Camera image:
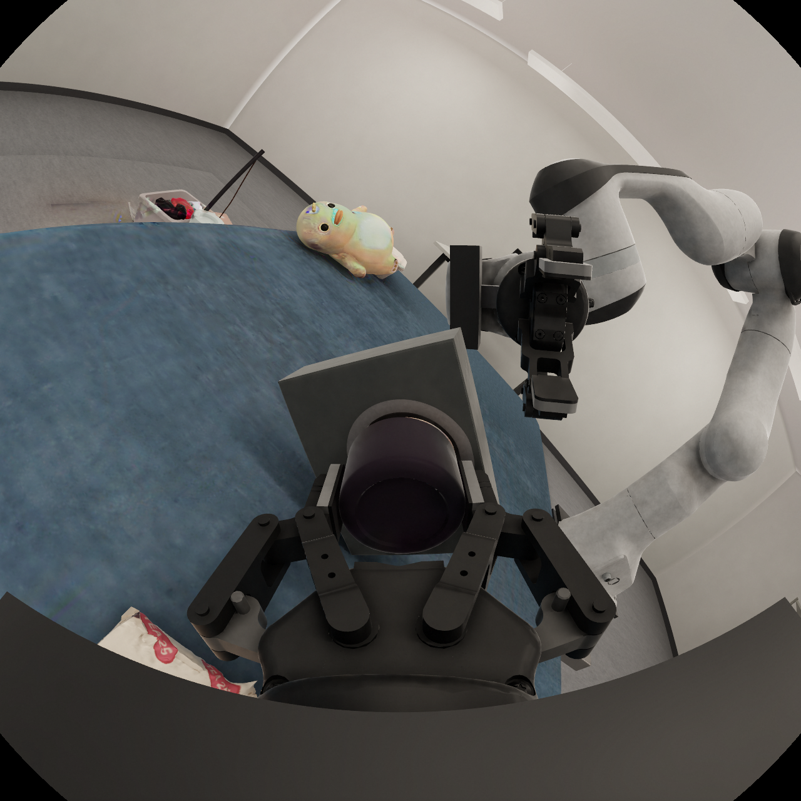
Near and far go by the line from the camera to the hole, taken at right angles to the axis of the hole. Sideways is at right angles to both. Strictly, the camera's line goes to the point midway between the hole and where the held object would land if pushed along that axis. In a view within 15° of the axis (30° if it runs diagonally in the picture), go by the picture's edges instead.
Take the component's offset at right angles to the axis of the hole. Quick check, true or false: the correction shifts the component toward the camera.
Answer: False
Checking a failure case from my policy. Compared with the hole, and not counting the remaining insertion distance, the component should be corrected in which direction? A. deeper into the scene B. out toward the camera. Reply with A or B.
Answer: A
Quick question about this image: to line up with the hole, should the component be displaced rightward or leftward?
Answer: It should be displaced rightward.
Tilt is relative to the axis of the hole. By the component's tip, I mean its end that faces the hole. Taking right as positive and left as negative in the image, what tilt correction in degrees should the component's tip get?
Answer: 14°
